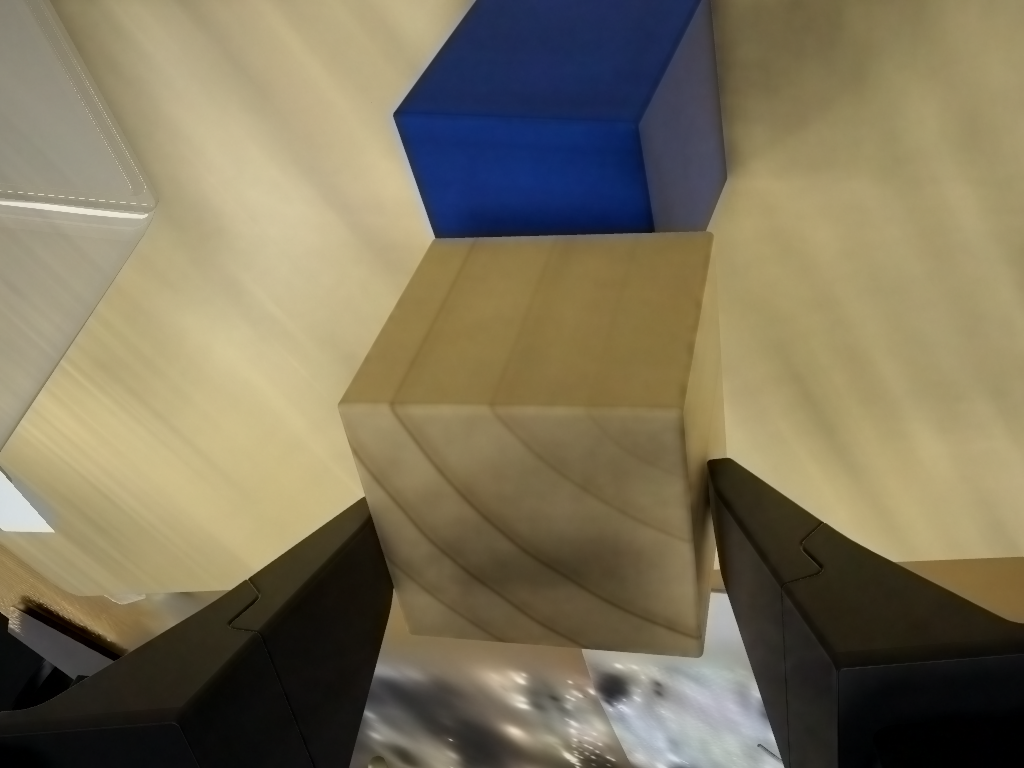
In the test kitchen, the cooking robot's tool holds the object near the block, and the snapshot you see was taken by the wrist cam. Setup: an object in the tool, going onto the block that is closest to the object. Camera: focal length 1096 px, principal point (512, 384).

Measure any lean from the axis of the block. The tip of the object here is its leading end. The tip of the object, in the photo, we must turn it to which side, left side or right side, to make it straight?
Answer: right
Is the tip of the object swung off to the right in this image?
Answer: No.
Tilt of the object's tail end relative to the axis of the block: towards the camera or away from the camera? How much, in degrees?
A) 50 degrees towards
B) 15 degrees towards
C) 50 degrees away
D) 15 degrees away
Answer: B
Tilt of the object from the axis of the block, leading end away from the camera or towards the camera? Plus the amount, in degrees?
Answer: 15 degrees away
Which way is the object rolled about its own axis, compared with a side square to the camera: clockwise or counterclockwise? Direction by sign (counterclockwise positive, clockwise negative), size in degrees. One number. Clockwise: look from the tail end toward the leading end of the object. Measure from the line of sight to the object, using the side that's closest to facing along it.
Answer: +21
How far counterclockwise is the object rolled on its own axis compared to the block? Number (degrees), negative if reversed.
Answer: 0
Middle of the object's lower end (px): (585, 351)
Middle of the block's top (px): (534, 224)
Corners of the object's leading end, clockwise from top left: (431, 236), (714, 228), (727, 458), (480, 451)
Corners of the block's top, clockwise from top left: (388, 113), (637, 123), (670, 328), (454, 302)
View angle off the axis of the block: 47 degrees
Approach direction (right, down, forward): [0.37, -0.73, 0.58]
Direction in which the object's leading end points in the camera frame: [0.23, -0.60, 0.77]
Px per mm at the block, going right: 4.9
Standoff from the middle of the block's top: 25 mm
